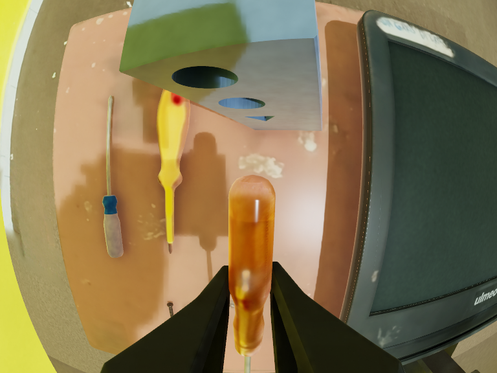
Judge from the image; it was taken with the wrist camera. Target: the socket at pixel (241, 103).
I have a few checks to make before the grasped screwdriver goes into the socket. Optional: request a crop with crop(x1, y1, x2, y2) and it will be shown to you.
crop(110, 63, 420, 373)
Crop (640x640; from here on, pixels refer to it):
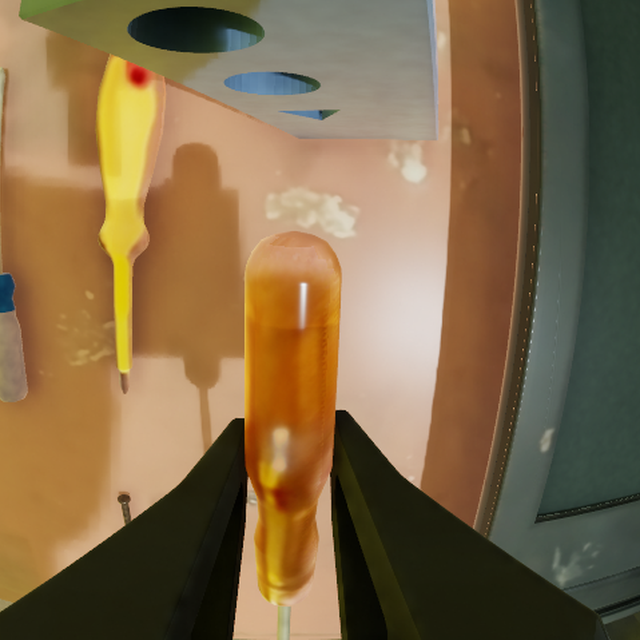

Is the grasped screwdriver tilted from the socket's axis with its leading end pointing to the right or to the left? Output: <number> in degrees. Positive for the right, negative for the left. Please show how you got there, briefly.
Leading end at [294, 231]
50 mm back along its center line: [288, 455]
If it were straight, that would be at [286, 465]
The difference has a component of 2.8 px to the right
At about 4.57 px/mm, that's 2.8 / 4.57 = 0.6 mm
Its rear end leans asin(0.6 / 50) = 1° that way, so its leading end points to the left
=> -1

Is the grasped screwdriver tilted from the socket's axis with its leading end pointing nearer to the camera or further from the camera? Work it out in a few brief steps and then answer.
If it were straight, the grasped screwdriver would be seen about 93° from end-on
It's seen about 98° from end-on
Its rear end leans 98 - 93 = 5° further from the camera, so its leading end points nearer to the camera
=> Nearer

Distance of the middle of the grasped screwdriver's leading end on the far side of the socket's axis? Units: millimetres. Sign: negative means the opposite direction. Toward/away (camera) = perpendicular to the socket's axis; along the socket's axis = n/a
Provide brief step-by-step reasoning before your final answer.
Leading end at [294, 231], socket at [272, 84]
Gap along the axis ≈ 32.9 mm
Pushed straight in, it lands at [299, 63]
Its miss has a component of 22.1 px nearer to the camera
Scale that way ≈ 1.22 px/mm
Offset = 22.1 / 1.22 = 18.1 mm
=> -18.1

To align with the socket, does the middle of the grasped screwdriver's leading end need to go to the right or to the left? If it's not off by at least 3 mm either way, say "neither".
Left
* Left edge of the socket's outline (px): [223, 83]
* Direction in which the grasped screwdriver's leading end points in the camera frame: [0.02, -0.98, -0.19]
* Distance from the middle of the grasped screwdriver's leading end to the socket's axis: 19.0 mm
